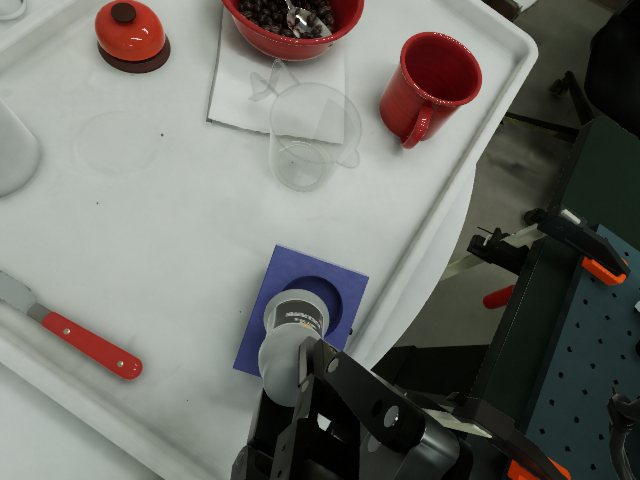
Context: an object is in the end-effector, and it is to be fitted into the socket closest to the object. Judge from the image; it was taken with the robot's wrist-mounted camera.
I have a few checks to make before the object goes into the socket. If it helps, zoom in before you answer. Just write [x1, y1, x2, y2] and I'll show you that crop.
[230, 230, 430, 430]
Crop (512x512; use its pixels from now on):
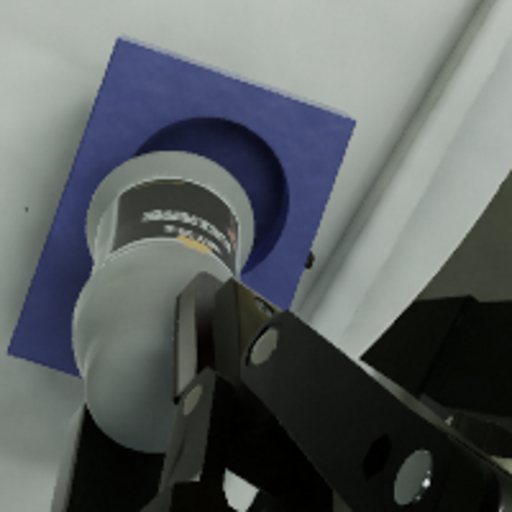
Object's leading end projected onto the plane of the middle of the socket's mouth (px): (171, 204)
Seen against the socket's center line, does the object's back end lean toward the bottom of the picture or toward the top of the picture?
Down
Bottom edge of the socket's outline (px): (204, 284)
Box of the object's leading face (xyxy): [87, 148, 253, 298]
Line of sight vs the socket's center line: 13°
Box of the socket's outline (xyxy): [120, 117, 288, 284]
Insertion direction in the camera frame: [-0.05, -0.04, 1.00]
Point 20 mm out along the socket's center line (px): (206, 217)
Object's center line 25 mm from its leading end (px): (166, 276)
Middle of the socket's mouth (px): (204, 201)
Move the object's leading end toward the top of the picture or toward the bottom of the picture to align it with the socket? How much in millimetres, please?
Up, 0.9 mm
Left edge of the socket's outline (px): (119, 202)
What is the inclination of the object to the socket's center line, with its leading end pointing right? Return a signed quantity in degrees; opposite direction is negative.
2
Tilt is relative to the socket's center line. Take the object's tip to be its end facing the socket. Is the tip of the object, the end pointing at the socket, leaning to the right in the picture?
Yes
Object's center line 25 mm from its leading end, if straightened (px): (169, 251)
